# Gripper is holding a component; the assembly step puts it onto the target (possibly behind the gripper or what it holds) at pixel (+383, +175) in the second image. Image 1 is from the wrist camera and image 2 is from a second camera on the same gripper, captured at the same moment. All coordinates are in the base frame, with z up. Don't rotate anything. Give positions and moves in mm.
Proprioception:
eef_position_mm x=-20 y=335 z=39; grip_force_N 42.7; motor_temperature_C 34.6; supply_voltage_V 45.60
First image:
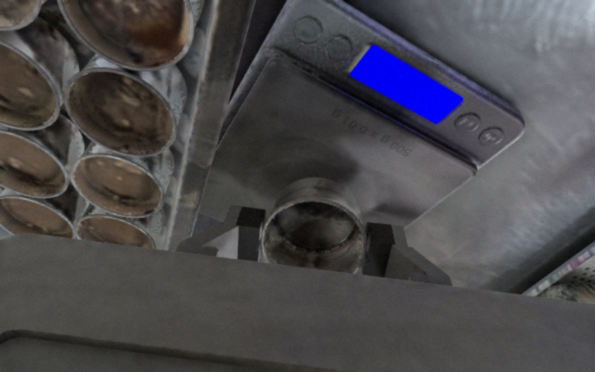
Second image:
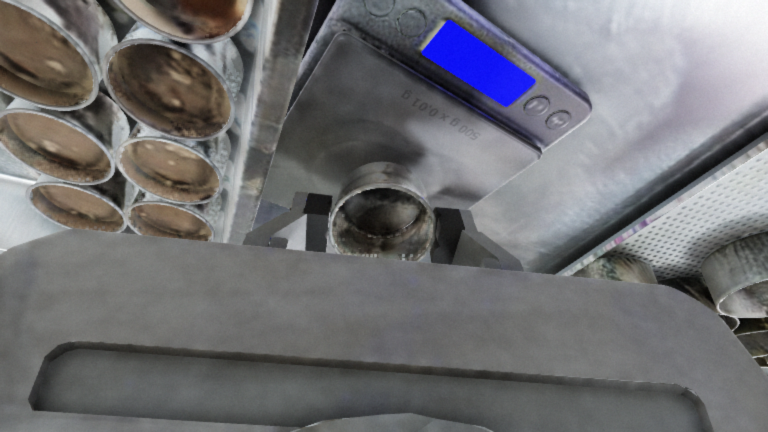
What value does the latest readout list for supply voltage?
45.60 V
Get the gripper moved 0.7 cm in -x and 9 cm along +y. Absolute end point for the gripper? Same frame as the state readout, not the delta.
x=-27 y=425 z=39
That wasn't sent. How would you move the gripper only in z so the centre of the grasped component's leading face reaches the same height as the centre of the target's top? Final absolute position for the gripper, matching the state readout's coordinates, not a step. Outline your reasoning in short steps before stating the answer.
Now at x=-20 y=335 z=39
Move by x=0 y=0 z=-14
x: -20 + 0 = -20
y: 335 + 0 = 335
z: 39 - 14 = 25
=> x=-20 y=335 z=25
